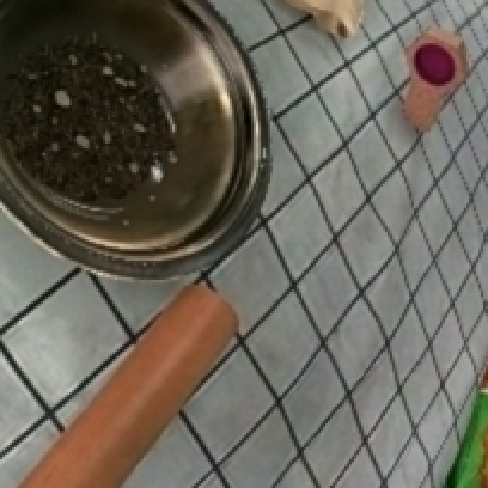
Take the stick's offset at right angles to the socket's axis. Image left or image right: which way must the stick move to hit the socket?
Image right
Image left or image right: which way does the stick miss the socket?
Image left
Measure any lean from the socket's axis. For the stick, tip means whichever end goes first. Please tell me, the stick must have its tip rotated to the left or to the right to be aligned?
To the right.
